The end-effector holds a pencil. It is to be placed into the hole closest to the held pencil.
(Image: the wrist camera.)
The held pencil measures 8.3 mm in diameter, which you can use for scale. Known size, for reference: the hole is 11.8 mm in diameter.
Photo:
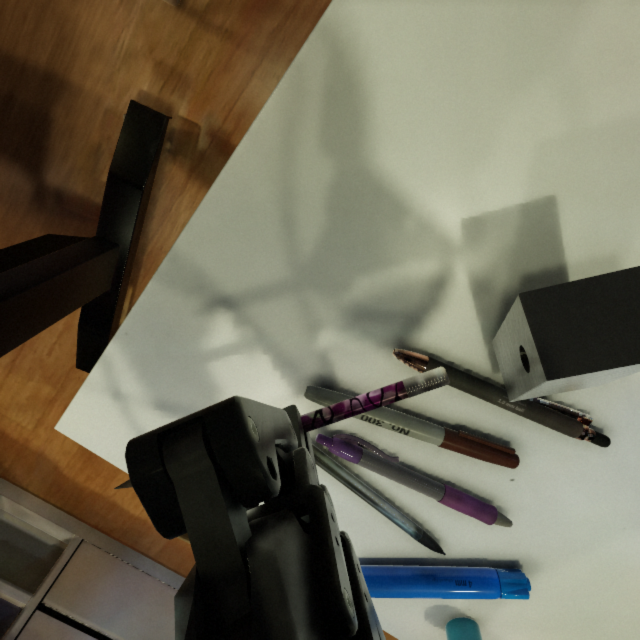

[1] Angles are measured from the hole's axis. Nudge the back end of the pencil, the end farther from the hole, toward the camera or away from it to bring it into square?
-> Away from it

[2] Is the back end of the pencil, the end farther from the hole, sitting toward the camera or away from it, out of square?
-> Toward the camera

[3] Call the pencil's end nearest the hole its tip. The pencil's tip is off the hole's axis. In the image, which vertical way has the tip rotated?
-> Up

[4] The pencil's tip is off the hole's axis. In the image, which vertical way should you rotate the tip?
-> Down
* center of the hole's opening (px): x=524, y=359
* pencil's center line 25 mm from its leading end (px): x=391, y=393
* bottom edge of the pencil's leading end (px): x=450, y=384
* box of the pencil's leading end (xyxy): [442, 365, 450, 383]
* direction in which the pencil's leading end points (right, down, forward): [0.93, -0.35, -0.13]
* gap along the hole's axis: 31.6 mm
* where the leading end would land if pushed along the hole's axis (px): x=523, y=359
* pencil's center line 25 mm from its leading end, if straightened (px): x=389, y=386
